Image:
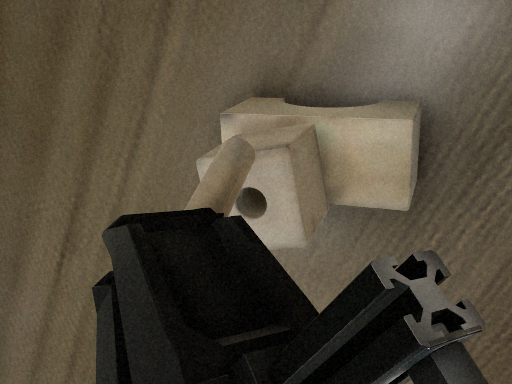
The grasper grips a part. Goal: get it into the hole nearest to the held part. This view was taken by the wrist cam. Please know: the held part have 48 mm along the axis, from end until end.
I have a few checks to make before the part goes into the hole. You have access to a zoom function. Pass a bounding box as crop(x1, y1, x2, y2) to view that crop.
crop(160, 0, 420, 260)
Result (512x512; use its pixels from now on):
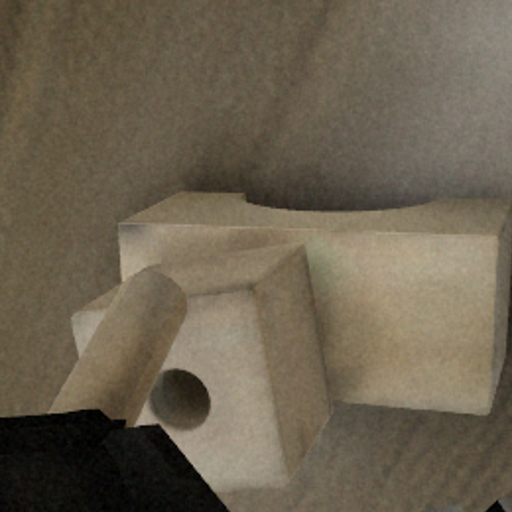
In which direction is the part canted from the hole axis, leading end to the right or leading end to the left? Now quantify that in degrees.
5° left
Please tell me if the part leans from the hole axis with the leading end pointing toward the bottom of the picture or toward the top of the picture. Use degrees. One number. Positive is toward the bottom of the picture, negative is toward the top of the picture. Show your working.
Leading end at (154, 300)
20 mm back along its center line: (106, 391)
If it were straight, that would be at (88, 346)
The difference has a component of 45.4 px toward the bottom of the picture
At about 8.15 px/mm, that's 45.4 / 8.15 = 5.6 mm
Its tail end leans asin(5.6 / 20) = 16° that way, so its leading end points toward the top of the picture
Answer: -16
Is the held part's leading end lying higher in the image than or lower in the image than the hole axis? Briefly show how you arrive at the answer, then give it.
Leading end at (154, 300), hole at (178, 400)
Gap along the axis ≈ 10.6 mm
Pushed straight in, it lands at (182, 279)
Its miss has a component of 121.5 px toward the top of the picture
Scale that way ≈ 6.66 px/mm
Offset = 121.5 / 6.66 = 18.2 mm
Answer: Higher
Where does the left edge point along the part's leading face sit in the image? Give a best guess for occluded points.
(120, 298)
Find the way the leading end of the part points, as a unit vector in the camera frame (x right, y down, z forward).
[0.25, -0.59, 0.77]
